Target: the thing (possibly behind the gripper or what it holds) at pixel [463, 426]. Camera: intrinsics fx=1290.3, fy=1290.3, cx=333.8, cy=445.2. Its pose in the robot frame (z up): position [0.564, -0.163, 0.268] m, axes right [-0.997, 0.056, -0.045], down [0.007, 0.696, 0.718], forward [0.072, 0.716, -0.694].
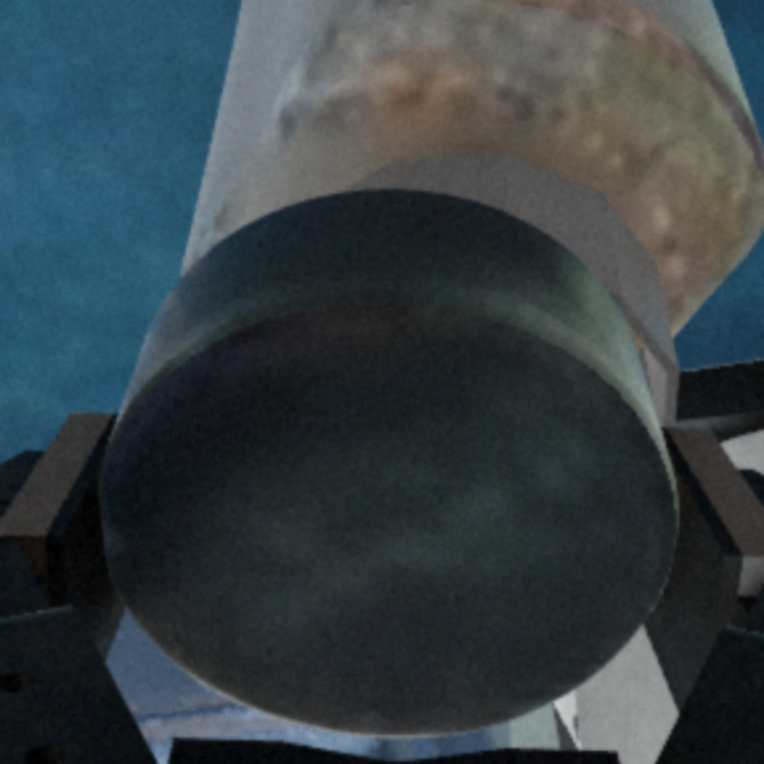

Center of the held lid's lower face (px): (387, 419)
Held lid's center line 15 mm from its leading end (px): (387, 497)
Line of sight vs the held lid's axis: 36°
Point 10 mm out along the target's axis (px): (465, 483)
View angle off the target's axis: 45°
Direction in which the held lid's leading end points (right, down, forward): [0.04, -0.60, 0.80]
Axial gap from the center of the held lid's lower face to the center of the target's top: 7 mm
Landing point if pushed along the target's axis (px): (388, 381)
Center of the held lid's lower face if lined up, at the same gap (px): (464, 464)

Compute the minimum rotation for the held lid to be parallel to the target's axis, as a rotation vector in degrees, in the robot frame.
[-9, 1, 0]

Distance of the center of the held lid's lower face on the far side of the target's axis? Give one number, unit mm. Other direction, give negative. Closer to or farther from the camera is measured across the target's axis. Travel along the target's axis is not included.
-8

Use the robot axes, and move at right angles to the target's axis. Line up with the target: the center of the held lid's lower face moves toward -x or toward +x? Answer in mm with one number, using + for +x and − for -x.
-9

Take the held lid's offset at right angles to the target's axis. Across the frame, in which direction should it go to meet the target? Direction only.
right

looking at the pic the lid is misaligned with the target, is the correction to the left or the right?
to the right

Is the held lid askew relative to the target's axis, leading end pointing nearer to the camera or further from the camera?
Further

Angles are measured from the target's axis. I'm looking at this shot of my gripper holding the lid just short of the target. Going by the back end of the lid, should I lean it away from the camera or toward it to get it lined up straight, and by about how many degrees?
Away from the camera, 9°

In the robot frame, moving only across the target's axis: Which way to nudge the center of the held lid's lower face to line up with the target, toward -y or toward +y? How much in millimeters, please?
+y, 8 mm

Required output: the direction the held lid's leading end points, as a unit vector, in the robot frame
[0.01, 0.16, -0.99]
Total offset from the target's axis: 12 mm
